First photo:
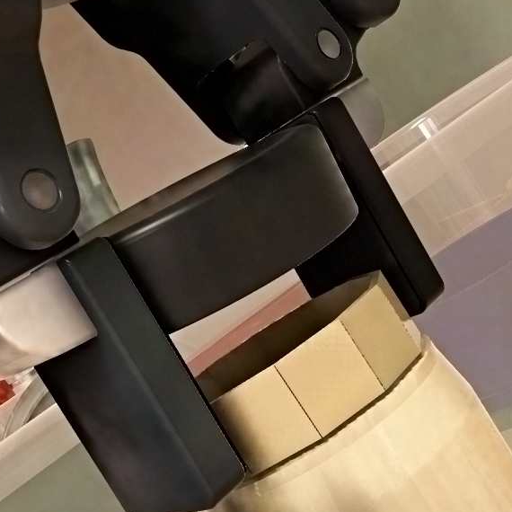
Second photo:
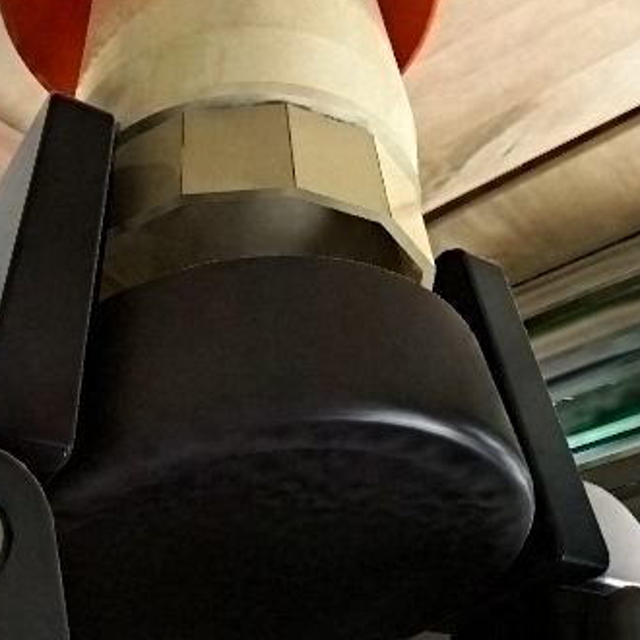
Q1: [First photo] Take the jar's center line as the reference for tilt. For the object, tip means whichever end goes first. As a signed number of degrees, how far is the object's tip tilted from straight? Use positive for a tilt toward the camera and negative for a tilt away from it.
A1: -5°
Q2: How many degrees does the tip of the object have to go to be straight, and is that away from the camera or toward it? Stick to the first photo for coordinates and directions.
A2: 5°, toward the camera
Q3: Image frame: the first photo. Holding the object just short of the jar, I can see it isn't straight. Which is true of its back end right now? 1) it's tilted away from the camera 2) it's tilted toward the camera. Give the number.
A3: 2
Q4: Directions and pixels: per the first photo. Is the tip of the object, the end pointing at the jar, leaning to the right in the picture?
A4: No
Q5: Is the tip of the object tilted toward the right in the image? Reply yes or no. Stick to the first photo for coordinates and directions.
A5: no
